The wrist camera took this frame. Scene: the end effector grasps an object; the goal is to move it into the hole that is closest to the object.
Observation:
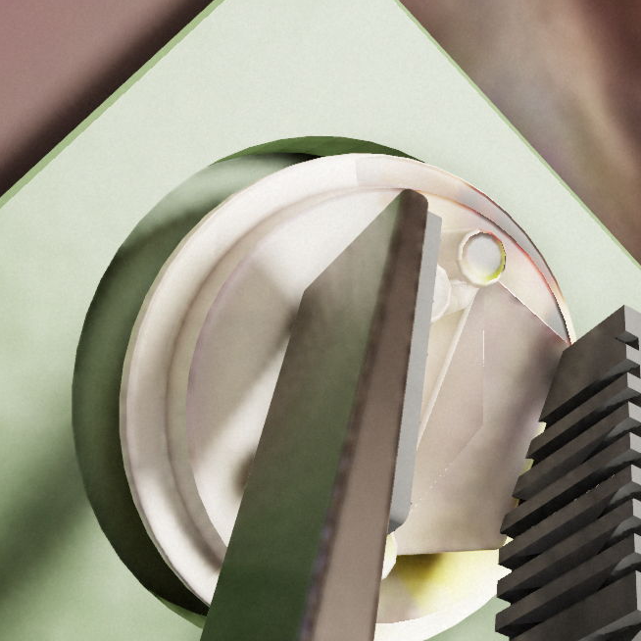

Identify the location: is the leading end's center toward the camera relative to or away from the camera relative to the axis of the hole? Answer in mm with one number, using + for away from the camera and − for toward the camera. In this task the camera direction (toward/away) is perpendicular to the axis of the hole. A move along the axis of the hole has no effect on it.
4.0
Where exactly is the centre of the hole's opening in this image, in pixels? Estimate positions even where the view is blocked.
(333, 384)
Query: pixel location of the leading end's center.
(363, 394)
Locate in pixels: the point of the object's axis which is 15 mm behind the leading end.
(407, 400)
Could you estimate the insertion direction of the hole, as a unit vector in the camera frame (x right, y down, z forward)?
[-0.46, 0.15, 0.88]
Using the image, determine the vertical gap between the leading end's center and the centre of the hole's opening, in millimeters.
1.5
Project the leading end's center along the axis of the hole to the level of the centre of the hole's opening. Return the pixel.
(359, 394)
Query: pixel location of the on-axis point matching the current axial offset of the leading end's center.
(337, 384)
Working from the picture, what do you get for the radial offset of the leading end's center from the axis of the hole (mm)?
4.1
